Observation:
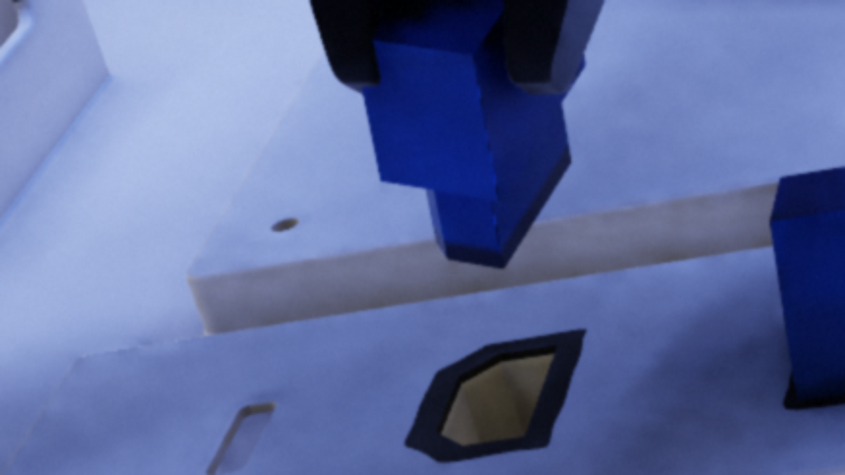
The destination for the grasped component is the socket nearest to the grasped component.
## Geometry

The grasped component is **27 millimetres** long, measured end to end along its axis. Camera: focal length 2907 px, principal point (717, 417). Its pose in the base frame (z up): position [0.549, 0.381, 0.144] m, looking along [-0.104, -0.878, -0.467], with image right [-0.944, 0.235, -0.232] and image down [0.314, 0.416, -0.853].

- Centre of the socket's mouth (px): (497, 395)
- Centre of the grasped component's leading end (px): (500, 208)
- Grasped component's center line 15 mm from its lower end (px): (478, 82)
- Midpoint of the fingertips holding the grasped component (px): (468, 90)
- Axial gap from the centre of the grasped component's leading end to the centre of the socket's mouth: 20.4 mm
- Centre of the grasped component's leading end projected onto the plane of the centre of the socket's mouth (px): (555, 390)
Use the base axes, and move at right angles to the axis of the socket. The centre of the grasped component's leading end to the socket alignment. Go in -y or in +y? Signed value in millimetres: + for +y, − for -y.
-3.0
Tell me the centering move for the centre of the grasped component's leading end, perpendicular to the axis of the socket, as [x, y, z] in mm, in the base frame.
[5.5, -3.0, 0.0]
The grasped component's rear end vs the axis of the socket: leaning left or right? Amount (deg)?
Right, 5°
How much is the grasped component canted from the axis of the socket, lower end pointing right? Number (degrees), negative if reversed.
-5
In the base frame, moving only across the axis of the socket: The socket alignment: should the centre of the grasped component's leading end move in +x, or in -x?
+x
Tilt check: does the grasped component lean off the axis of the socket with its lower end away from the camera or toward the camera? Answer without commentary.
Away
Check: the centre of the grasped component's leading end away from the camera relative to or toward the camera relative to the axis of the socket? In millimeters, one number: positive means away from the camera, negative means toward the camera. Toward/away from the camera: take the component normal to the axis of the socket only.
-2.7
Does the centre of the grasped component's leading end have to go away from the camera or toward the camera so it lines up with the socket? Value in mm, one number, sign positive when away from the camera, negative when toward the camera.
+2.7
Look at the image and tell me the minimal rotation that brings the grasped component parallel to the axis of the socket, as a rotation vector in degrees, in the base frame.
[16, 4, 0]
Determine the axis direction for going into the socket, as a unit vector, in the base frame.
[0.00, 0.00, -1.00]
